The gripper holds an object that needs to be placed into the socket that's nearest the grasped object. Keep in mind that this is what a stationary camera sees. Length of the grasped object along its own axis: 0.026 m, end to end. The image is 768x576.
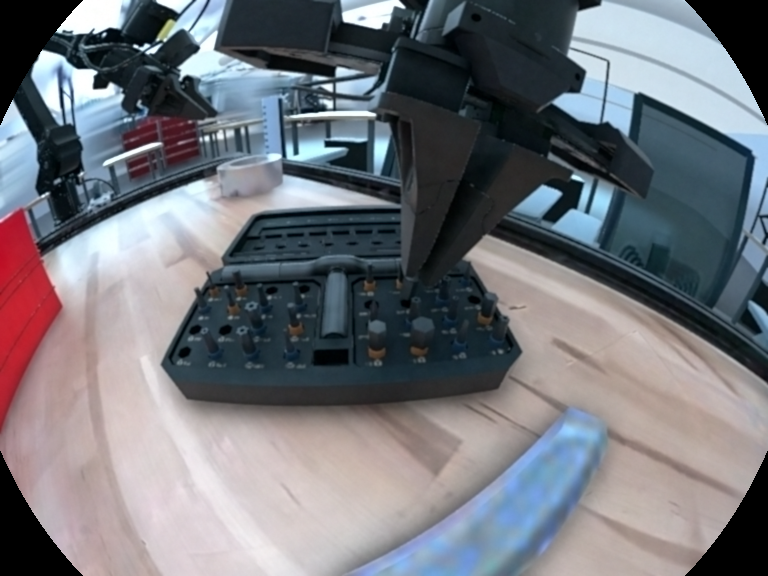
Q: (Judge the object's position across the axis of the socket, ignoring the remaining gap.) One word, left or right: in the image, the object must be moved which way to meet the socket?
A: right

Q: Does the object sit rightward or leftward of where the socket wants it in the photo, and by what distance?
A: Leftward, 1.2 mm

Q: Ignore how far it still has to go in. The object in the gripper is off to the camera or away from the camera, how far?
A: To the camera, 2.6 mm.

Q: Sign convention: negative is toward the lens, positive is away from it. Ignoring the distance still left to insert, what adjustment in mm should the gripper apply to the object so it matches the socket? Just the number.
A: 2.6

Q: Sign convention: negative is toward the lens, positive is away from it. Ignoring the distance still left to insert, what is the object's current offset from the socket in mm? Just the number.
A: -2.6

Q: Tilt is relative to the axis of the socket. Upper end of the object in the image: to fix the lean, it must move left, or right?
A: left

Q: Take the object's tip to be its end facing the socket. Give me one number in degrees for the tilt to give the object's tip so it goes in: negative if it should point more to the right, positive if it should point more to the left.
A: -11°

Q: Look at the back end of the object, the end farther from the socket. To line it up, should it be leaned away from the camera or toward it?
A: Toward it

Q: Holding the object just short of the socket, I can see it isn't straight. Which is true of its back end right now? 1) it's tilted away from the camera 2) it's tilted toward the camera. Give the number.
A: 1
